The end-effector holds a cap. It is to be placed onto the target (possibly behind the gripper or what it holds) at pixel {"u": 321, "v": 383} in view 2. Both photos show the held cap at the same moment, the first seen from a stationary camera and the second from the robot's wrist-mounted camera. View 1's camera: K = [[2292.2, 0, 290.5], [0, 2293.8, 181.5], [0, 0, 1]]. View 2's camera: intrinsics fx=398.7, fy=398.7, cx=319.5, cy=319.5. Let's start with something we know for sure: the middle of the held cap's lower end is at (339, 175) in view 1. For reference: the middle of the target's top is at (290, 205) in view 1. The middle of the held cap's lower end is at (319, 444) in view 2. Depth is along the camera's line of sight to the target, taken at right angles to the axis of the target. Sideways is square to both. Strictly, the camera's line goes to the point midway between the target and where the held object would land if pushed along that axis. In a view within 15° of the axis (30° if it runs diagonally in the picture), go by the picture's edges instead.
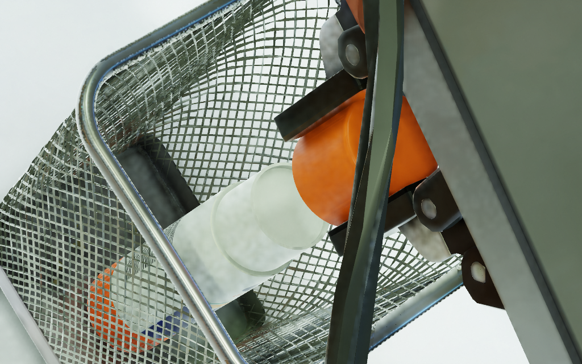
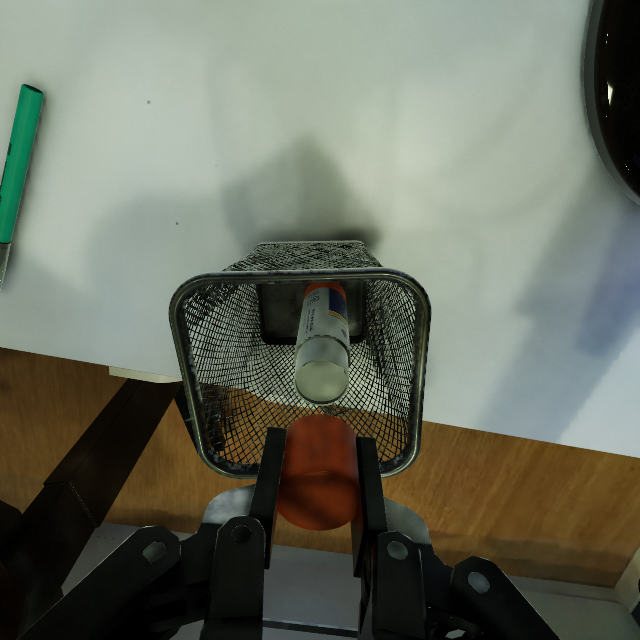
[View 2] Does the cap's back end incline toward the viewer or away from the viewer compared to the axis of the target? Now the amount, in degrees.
0.1° toward
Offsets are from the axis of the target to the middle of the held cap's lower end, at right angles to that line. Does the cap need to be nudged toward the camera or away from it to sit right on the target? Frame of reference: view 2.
Toward it
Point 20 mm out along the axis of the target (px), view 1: (329, 181)
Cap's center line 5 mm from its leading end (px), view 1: (350, 168)
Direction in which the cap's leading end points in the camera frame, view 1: [-0.49, 0.32, 0.81]
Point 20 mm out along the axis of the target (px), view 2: (320, 412)
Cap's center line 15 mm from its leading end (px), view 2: (318, 476)
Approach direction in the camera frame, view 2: [0.03, -0.42, 0.91]
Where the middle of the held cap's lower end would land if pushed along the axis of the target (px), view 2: (321, 392)
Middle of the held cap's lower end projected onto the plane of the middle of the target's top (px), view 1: (277, 214)
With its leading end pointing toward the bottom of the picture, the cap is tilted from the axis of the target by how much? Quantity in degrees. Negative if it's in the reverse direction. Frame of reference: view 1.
-0.3
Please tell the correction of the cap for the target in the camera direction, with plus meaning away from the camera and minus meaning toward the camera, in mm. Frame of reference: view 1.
+5.1 mm
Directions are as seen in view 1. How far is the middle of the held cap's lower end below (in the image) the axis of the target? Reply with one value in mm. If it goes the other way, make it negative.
0.1
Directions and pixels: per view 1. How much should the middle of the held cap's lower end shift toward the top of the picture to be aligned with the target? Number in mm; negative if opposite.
0.1
